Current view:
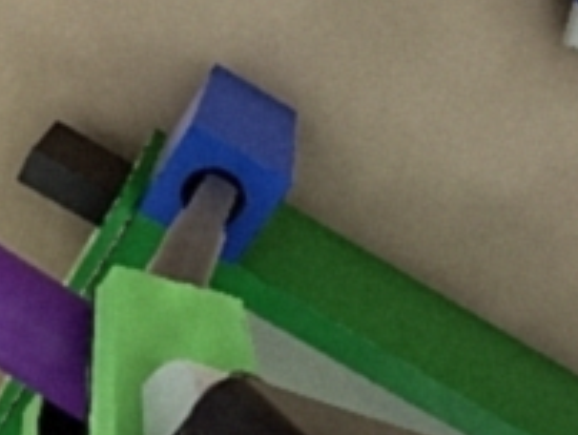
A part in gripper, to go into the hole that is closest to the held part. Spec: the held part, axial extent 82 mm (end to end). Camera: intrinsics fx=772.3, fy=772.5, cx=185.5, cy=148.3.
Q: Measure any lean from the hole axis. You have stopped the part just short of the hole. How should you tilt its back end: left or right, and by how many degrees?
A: Right, 4°
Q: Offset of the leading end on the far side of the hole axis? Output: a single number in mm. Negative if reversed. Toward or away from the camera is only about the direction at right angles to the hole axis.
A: -3.2
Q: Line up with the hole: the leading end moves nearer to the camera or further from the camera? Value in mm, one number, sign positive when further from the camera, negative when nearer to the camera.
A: 3.2
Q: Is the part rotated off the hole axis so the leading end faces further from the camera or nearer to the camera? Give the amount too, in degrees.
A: Further, 1°
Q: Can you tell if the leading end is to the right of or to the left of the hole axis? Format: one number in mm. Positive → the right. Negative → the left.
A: 0.5
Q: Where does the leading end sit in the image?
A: (217, 189)
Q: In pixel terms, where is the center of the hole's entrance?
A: (212, 197)
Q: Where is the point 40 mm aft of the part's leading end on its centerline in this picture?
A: (178, 274)
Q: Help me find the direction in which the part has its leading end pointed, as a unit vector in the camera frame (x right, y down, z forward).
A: [0.22, -0.36, 0.91]
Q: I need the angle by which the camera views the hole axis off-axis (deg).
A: 27°
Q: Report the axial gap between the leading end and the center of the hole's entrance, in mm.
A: 1.5 mm
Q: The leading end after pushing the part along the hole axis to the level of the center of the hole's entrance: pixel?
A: (217, 186)
